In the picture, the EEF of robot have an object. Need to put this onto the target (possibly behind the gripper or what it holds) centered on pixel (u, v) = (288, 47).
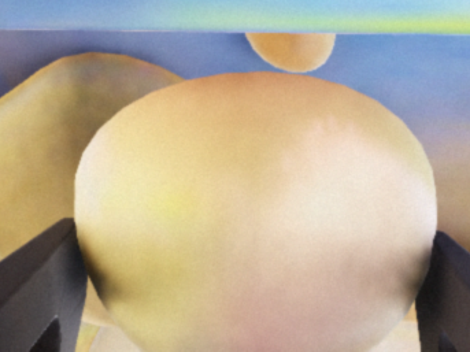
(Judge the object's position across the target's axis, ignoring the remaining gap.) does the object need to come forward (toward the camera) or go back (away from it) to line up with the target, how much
forward, 3 mm

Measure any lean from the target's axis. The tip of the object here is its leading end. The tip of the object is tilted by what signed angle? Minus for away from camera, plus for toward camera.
+1.5°

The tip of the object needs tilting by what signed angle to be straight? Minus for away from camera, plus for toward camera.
-1.5°

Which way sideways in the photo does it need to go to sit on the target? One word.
right

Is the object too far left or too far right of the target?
left

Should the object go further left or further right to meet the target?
right
